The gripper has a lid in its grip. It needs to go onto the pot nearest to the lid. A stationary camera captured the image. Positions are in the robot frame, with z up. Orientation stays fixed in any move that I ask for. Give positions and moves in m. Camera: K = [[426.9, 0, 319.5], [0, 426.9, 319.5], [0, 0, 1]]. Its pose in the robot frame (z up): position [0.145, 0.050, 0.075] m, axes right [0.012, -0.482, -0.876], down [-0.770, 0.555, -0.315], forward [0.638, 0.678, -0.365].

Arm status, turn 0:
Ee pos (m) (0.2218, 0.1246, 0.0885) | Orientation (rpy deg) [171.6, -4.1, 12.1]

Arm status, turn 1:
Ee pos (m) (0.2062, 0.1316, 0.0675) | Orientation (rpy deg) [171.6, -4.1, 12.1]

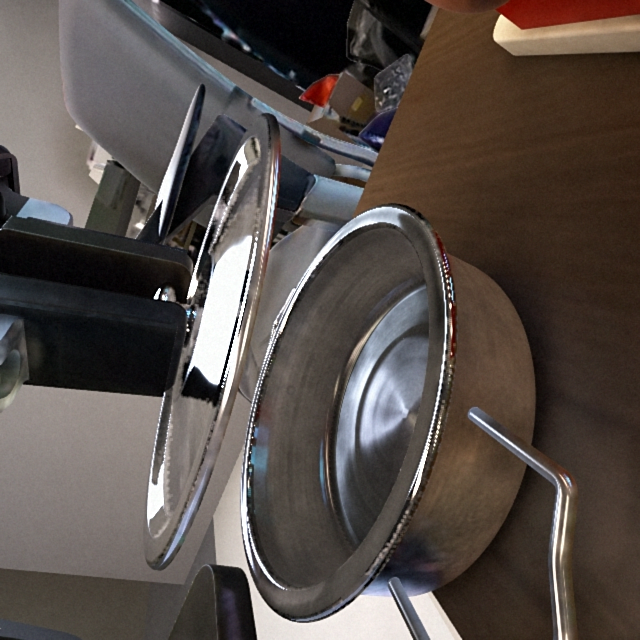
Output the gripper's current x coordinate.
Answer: 0.2062 m
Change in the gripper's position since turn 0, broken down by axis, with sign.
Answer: (-0.0156, 0.0070, -0.0210)
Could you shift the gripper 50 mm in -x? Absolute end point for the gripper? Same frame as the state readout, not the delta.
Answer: (0.1562, 0.1316, 0.0675)
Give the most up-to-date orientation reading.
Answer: [171.6, -4.1, 12.1]
